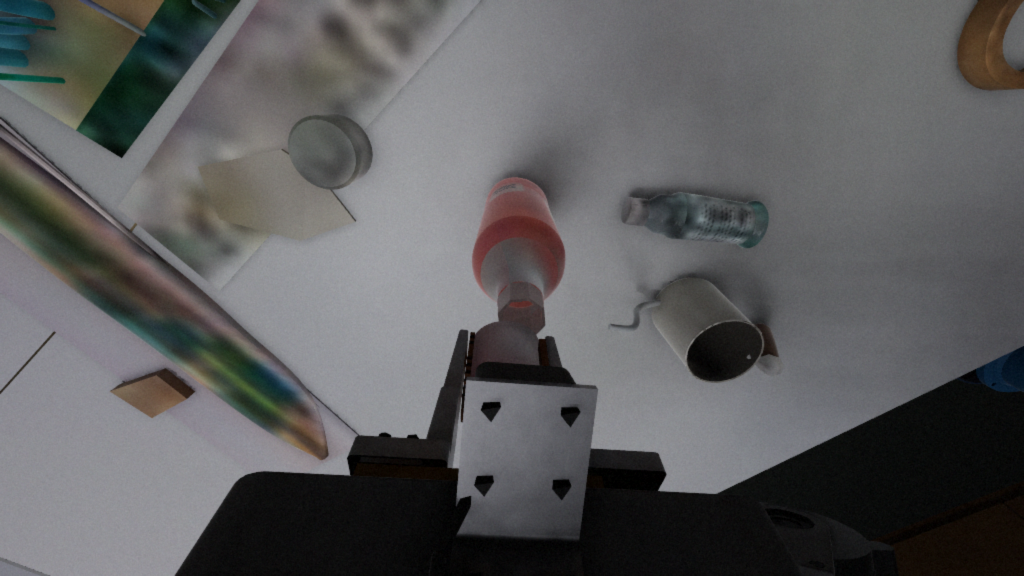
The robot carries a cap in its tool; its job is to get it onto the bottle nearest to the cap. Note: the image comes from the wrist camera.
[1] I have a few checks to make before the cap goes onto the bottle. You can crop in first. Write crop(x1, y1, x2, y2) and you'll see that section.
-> crop(410, 260, 570, 420)
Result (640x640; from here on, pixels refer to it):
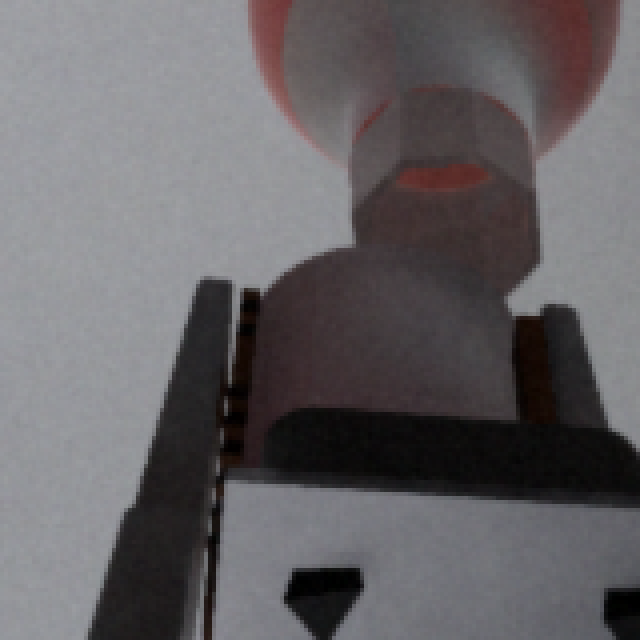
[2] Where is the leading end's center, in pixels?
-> (382, 350)
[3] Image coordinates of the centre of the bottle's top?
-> (446, 237)
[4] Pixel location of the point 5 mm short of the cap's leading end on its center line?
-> (381, 380)
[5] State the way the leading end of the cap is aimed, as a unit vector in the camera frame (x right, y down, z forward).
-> [-0.01, -0.56, 0.83]
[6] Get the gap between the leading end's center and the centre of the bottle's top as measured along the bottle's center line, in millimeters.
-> 15.3 mm
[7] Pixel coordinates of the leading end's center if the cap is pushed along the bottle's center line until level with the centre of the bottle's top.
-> (382, 278)
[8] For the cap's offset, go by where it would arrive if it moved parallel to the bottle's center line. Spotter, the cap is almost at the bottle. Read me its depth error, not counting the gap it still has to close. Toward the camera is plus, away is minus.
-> -5.6 mm
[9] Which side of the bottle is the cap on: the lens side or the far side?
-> the far side
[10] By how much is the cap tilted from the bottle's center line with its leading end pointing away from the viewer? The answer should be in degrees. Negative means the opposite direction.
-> -8
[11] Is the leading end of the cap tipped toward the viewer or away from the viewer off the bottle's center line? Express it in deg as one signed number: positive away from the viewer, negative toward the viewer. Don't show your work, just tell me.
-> -8
